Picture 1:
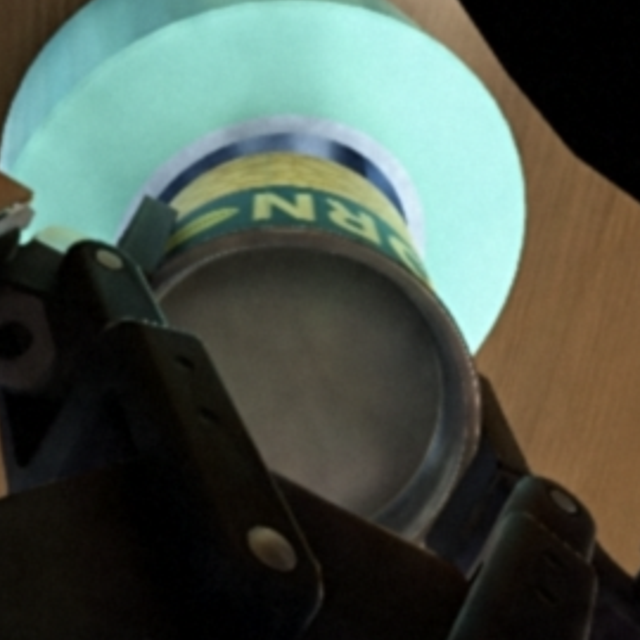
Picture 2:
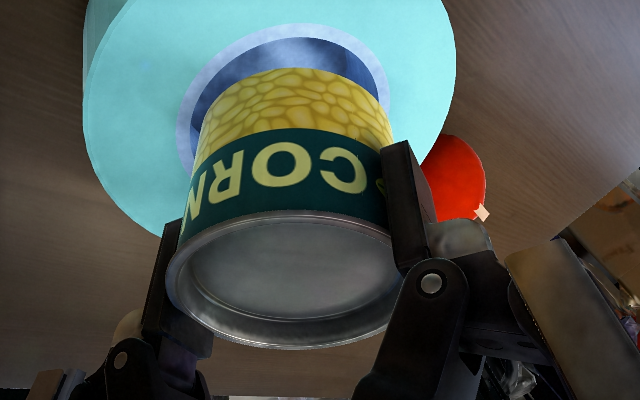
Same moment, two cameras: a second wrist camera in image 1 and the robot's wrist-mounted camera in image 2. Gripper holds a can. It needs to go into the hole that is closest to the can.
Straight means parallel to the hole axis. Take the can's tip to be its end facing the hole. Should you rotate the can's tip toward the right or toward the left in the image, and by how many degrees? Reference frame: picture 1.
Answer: Toward the left, 8°

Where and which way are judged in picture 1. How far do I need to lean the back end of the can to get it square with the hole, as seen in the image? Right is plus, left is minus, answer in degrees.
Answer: 8°

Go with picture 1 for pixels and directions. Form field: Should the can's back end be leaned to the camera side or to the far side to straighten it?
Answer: The back end should be leaned 16° to the far side.

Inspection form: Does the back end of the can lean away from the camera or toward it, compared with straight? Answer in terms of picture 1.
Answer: The back end leans 16° toward the camera.

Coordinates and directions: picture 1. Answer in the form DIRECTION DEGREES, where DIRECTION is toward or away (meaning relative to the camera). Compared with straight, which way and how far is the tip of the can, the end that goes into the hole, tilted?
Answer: away 16
